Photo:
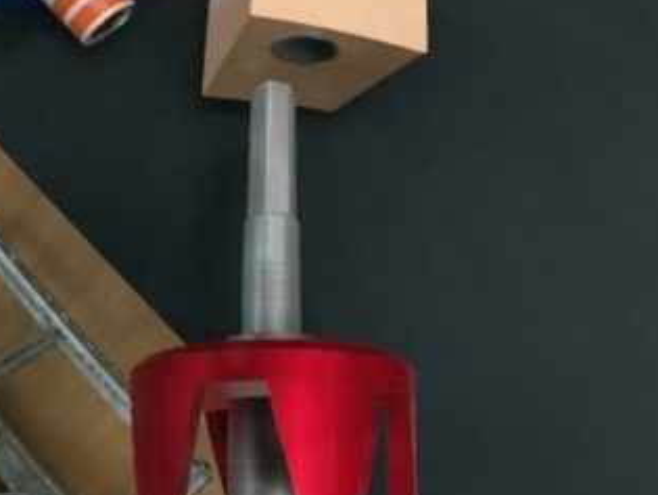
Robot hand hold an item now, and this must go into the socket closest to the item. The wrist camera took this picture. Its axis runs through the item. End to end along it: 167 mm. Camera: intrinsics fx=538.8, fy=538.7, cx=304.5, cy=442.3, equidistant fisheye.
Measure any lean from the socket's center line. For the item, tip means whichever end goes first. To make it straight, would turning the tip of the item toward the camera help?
Yes
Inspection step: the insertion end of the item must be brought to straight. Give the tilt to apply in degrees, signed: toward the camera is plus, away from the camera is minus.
17°
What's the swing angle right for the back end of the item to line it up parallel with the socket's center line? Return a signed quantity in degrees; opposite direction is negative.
-2
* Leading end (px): x=273, y=91
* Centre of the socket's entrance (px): x=305, y=50
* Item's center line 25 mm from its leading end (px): x=272, y=174
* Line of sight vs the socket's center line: 64 degrees
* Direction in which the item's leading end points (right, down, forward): [-0.01, -1.00, 0.02]
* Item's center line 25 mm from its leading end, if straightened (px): x=269, y=185
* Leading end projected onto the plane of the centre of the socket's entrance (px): x=275, y=50
